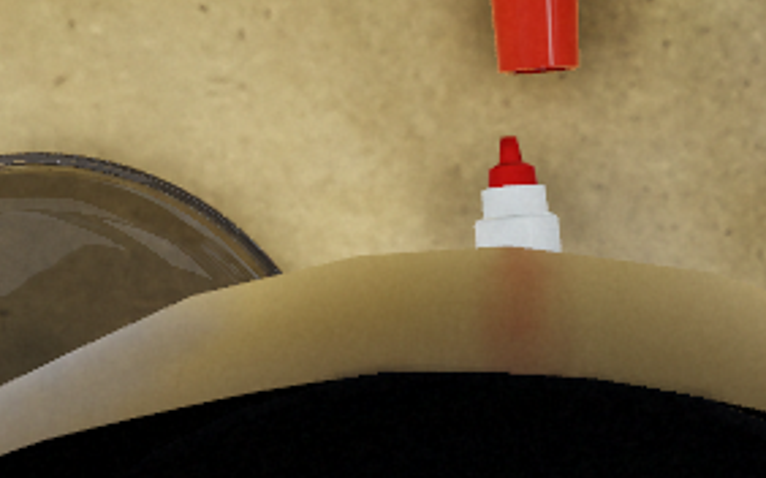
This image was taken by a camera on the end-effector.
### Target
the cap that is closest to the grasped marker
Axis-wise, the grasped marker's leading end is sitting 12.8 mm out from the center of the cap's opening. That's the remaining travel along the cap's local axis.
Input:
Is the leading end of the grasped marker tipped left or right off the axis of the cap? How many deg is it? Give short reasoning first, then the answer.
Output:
Leading end at (508, 137)
10 mm back along its center line: (513, 188)
If it were straight, that would be at (511, 188)
The difference has a component of 1.5 px right
At about 5.07 px/mm, that's 1.5 / 5.07 = 0.3 mm
Its rear end leans asin(0.3 / 10) = 2° that way, so its leading end points left
Answer: 2° left
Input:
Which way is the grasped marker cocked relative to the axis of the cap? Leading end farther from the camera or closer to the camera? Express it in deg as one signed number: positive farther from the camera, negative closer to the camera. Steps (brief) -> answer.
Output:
If it were straight, the grasped marker would be seen about 91° from end-on
It's seen about 82° from end-on
Its rear end leans 91 - 82 = 9° closer to the camera, so its leading end points farther from the camera
Answer: 9
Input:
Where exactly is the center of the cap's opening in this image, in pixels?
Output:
(538, 70)
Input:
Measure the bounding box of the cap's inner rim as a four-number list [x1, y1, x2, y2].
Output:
[505, 67, 571, 73]
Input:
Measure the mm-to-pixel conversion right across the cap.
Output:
4.9
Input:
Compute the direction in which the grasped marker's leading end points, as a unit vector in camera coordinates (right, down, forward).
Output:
[-0.09, -1.00, 0.00]
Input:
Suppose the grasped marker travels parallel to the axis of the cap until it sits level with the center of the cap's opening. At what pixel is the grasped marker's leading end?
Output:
(504, 70)
